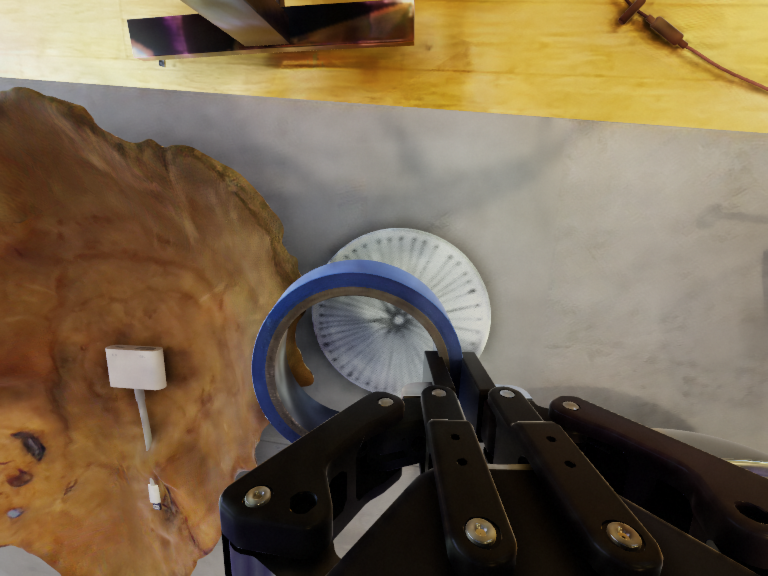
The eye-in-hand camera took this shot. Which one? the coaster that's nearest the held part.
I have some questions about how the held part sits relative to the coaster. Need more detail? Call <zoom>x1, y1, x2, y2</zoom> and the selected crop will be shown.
<zoom>150, 60, 570, 480</zoom>
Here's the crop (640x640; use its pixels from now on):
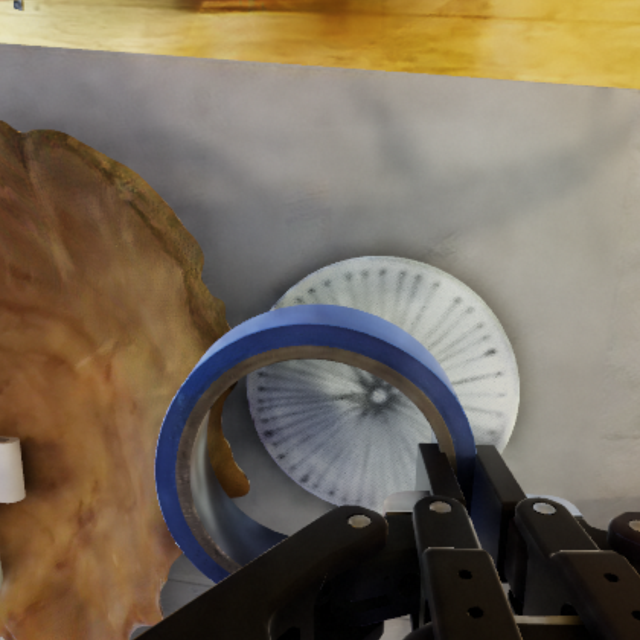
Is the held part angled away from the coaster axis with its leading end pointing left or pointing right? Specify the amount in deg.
7° left
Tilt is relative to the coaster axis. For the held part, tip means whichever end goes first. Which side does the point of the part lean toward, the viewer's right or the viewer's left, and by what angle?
The viewer's left, 7°
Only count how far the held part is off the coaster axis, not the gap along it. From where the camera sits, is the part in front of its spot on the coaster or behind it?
behind
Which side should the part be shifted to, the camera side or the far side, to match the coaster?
The camera side, 9.5 mm.
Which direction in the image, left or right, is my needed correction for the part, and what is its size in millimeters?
Right, 14.3 mm
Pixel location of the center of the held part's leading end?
(319, 444)
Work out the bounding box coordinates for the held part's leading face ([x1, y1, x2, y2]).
[177, 303, 461, 564]
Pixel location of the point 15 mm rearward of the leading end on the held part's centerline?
(316, 467)
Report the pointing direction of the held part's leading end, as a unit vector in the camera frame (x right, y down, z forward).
[0.00, -0.30, 0.95]
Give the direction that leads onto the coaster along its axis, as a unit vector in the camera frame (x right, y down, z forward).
[0.12, -0.28, 0.95]
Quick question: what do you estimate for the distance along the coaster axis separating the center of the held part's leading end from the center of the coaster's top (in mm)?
33.4
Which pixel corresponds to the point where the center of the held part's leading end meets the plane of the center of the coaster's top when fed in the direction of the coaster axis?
(336, 405)
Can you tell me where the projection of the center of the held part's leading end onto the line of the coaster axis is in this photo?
(369, 433)
